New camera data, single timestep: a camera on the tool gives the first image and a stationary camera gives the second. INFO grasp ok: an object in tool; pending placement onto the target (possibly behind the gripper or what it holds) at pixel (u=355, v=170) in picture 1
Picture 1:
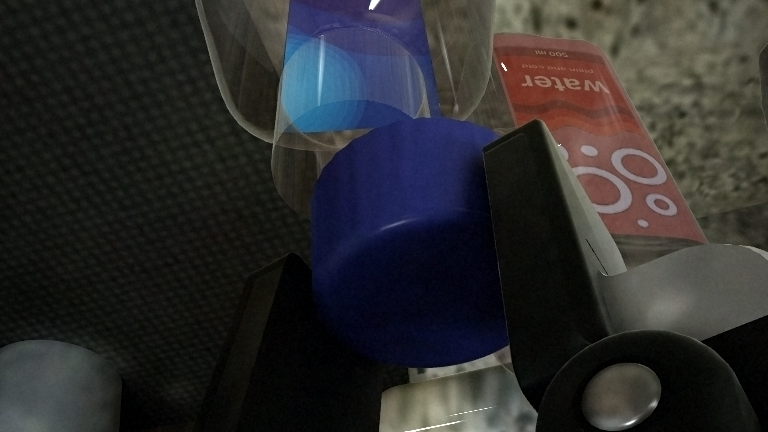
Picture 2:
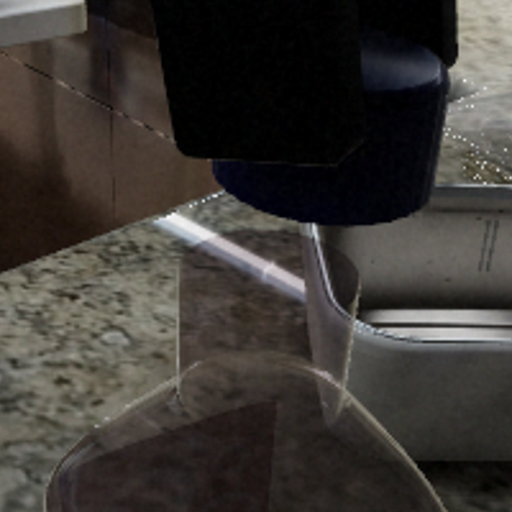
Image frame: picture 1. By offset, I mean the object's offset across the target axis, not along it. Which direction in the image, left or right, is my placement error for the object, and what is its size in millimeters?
Right, 9 mm
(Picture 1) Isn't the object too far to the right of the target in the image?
Yes
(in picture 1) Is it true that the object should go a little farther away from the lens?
Yes
